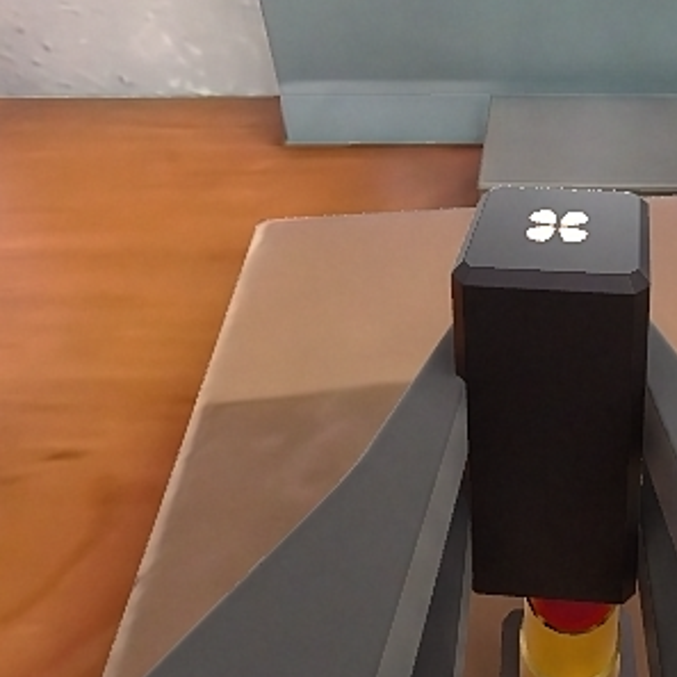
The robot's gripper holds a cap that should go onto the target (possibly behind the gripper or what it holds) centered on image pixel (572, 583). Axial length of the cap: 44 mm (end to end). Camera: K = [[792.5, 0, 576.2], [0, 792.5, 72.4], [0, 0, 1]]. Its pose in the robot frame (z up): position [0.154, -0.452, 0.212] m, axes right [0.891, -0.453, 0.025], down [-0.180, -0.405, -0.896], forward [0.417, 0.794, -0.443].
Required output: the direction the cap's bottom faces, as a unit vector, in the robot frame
[-0.05, -0.12, -0.99]
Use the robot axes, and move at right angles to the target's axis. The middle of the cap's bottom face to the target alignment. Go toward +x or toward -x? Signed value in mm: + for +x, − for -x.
2.0
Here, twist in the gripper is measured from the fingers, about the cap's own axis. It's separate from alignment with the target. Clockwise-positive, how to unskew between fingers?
-7°
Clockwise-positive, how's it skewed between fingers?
+7°
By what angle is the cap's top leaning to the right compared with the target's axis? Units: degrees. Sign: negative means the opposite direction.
-1
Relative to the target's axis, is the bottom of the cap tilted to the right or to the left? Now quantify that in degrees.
Right, 1°
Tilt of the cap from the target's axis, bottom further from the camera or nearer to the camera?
Nearer
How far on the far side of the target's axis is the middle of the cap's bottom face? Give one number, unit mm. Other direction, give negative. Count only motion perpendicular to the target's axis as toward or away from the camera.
0.3
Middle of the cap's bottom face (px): x=556, y=524
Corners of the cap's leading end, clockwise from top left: x=492, y=456, x=636, y=466, x=636, y=606, x=461, y=592
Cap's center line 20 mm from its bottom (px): x=557, y=398
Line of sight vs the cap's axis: 42°
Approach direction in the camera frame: [-0.03, 0.90, 0.44]
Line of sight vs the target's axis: 31°
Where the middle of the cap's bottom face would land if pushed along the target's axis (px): x=555, y=580
